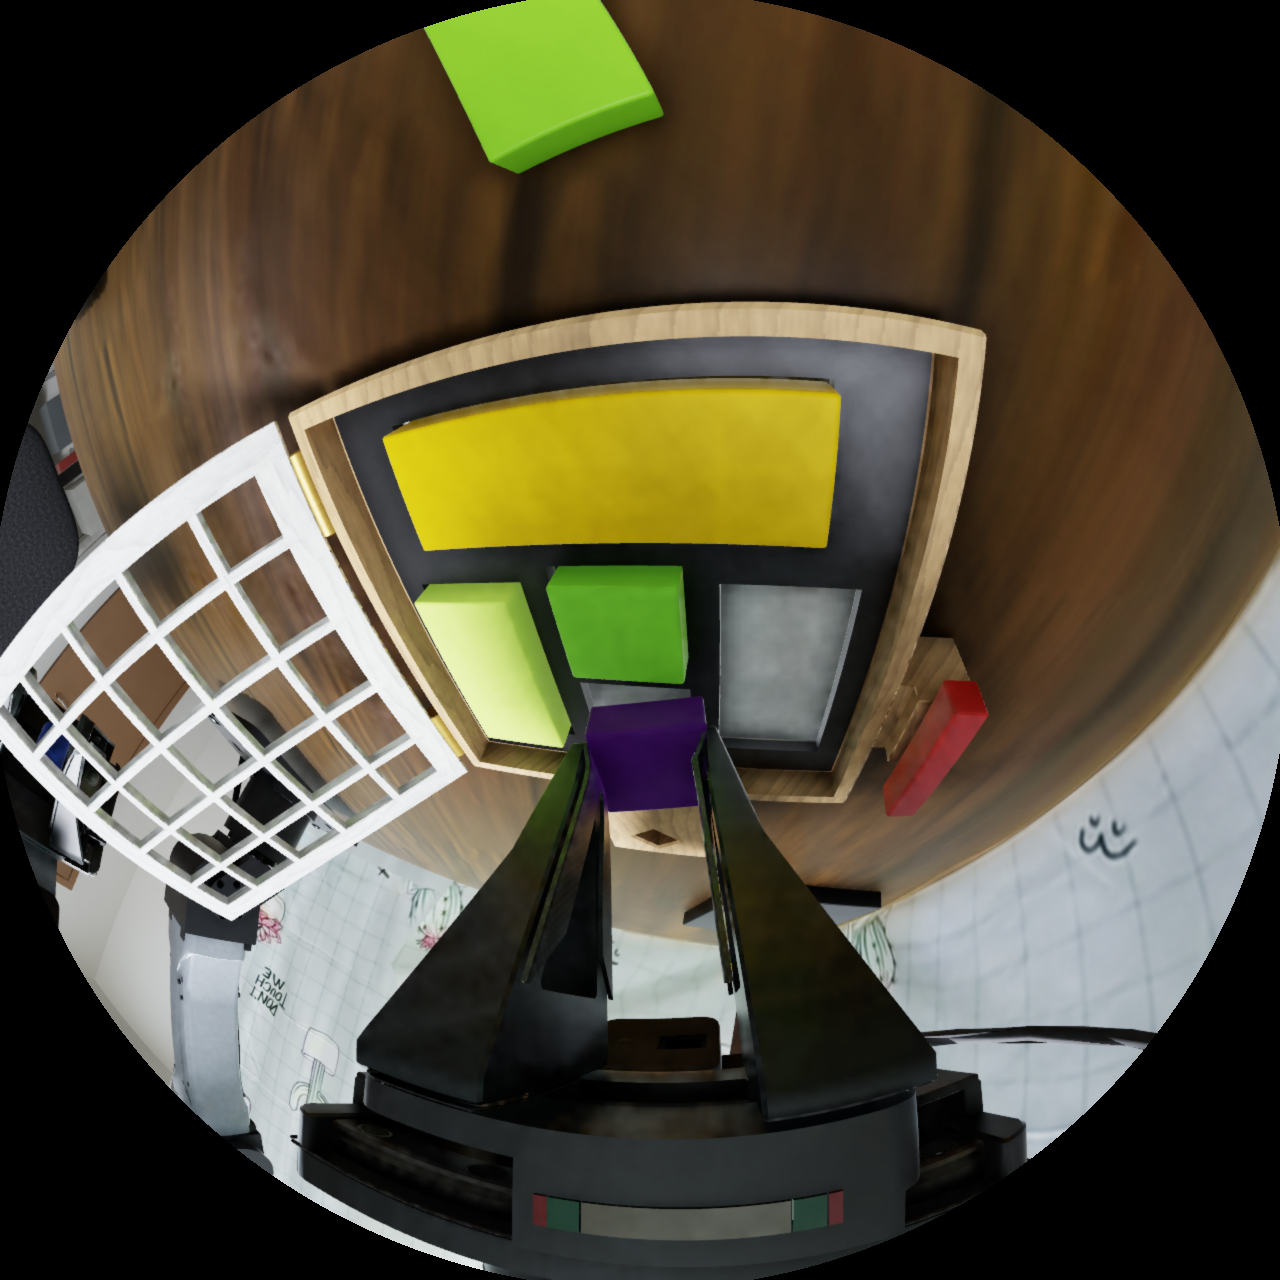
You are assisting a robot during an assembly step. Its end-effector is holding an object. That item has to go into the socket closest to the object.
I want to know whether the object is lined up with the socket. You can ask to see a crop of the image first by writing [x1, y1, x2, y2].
[570, 550, 850, 830]
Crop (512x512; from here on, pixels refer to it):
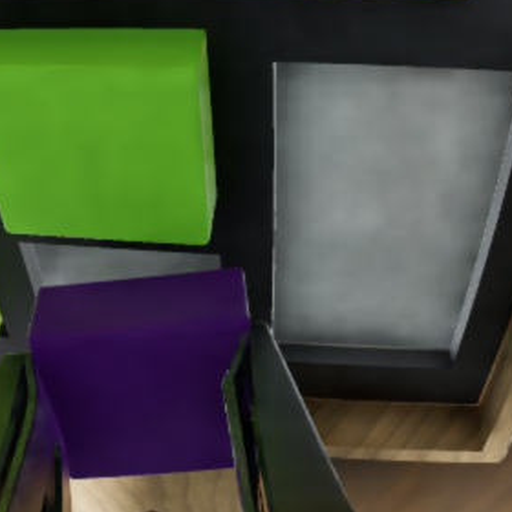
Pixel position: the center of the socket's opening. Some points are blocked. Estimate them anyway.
[128, 311]
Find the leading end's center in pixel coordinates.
[152, 353]
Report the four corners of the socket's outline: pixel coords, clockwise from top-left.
[17, 241], [220, 254], [226, 371], [54, 356]
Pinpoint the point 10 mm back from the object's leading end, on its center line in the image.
[151, 403]
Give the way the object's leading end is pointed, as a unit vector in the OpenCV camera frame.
[0.05, -0.47, 0.88]
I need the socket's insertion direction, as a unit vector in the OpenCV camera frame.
[0.19, -0.68, 0.71]
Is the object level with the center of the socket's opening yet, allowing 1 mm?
no
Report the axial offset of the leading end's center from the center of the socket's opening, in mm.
11.4 mm
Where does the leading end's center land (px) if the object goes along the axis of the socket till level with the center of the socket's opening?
[165, 290]
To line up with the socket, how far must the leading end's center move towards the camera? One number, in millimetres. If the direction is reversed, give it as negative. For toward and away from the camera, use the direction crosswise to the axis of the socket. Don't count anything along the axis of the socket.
-7.4
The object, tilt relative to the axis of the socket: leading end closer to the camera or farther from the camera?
farther
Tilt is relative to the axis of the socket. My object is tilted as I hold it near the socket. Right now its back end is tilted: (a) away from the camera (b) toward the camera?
b
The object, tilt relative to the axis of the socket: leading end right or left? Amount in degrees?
left, 6°
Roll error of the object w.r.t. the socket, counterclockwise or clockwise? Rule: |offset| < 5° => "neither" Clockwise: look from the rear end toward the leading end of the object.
neither
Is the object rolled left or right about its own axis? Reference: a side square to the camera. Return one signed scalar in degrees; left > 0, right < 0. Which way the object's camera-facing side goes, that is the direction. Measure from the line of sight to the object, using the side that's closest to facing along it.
9
